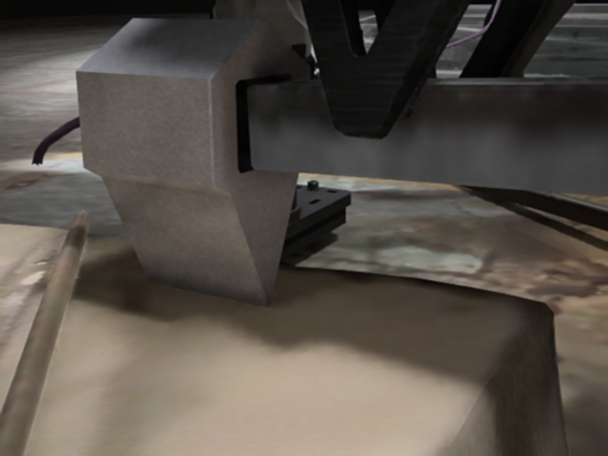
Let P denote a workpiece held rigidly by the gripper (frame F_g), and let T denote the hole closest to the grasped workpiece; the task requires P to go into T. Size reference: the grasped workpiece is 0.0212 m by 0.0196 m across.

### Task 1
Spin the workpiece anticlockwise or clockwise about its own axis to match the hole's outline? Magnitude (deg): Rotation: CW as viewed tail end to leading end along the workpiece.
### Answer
Anticlockwise, 1 deg
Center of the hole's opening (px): (265, 121)
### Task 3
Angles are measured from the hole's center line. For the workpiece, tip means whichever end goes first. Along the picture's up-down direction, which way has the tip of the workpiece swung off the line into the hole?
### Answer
Downward
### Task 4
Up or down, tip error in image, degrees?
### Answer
Down 2°
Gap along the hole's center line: 1.7 mm
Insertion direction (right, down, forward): [-0.84, -0.14, 0.52]
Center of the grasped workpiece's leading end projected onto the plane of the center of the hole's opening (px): (272, 122)
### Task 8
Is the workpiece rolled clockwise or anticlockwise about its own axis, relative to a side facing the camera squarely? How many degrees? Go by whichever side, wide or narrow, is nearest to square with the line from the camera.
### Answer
Anticlockwise, 7 deg
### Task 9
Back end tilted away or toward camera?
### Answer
toward
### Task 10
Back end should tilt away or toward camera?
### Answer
away
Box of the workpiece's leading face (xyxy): [246, 79, 306, 169]
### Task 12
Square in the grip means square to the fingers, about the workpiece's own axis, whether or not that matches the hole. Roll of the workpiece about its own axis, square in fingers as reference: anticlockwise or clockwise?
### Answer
Anticlockwise
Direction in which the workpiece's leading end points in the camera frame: [-0.79, -0.10, 0.60]
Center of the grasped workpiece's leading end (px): (278, 123)
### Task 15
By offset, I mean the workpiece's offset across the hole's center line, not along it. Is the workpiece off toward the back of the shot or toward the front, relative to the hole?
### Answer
Toward the back
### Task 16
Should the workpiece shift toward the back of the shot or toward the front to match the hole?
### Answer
Toward the front
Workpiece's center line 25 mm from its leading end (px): (364, 126)
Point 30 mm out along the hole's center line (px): (376, 131)
